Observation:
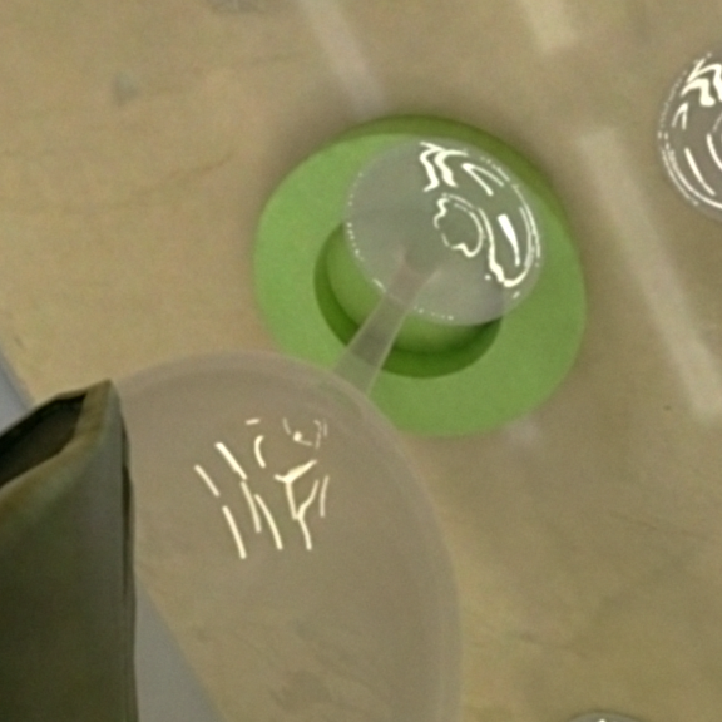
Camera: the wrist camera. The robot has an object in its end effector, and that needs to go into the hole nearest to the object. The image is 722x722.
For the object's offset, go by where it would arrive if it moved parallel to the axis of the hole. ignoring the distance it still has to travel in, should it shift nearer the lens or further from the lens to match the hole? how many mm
further from the lens, 33.2 mm
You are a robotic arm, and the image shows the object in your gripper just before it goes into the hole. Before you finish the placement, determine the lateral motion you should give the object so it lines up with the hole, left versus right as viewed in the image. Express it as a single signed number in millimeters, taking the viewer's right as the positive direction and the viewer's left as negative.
-3.9 mm
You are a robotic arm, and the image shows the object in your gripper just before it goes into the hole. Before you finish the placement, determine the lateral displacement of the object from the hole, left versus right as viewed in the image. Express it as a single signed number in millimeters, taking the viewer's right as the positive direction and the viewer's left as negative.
+3.9 mm
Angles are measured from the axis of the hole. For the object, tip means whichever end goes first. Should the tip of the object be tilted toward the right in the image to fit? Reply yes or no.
no
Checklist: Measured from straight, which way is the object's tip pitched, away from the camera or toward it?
The tip is pitched 4.2° toward the camera.
